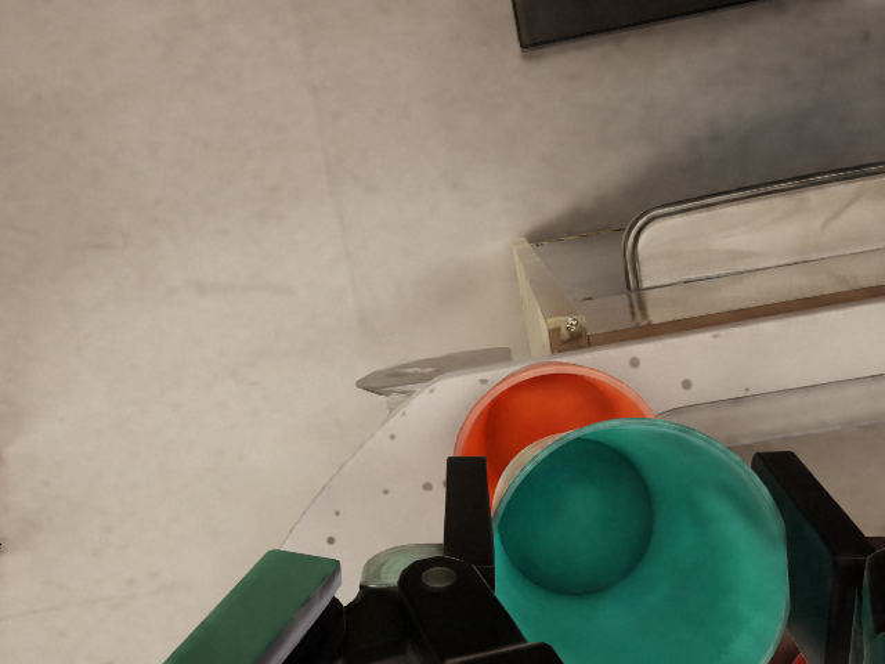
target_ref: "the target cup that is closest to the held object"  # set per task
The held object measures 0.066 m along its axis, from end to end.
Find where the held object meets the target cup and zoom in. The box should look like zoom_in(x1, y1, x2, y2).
zoom_in(340, 144, 860, 664)
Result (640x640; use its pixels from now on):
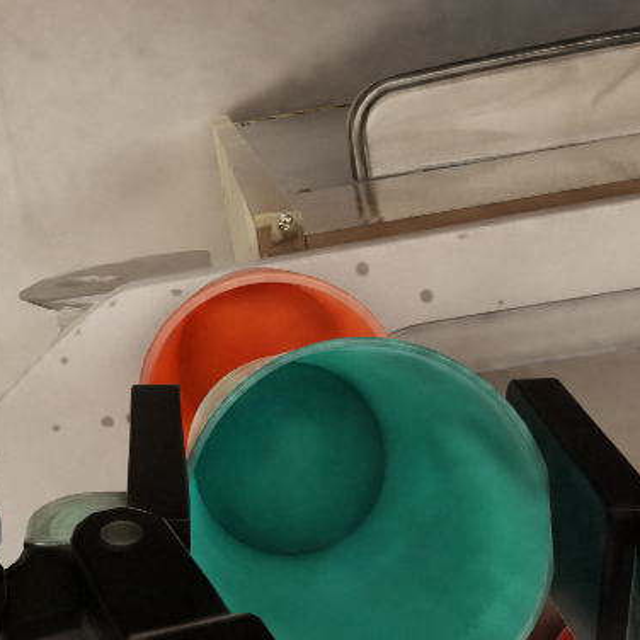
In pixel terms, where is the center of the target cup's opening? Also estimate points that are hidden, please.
(271, 404)
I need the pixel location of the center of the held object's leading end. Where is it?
(287, 456)
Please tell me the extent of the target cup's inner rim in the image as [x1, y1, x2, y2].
[147, 282, 396, 521]
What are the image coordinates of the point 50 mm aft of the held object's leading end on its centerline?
(341, 505)
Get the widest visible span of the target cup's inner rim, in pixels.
250 px
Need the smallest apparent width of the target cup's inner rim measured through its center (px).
238 px
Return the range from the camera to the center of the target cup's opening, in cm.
25.9 cm
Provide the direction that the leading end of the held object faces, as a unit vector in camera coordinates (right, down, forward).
[-0.02, 0.05, 1.00]
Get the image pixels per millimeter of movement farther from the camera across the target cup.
4.5
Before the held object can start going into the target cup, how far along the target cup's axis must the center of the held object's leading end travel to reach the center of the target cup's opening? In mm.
41.0 mm
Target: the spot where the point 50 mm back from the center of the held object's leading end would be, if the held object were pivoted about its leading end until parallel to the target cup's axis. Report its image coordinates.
(318, 577)
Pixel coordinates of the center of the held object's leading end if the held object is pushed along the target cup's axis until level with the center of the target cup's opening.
(270, 391)
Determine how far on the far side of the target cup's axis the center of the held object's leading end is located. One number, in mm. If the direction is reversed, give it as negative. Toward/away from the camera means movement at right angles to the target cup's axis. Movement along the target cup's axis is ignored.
-2.7
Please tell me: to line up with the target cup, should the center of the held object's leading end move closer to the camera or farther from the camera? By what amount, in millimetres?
Farther, 2.7 mm
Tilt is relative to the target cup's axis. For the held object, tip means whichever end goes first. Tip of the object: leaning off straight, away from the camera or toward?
Away
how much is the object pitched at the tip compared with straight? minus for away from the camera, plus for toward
-11°
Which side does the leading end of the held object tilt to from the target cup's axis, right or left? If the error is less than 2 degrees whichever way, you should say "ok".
Left
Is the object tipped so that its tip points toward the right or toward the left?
Its tip points toward the left.
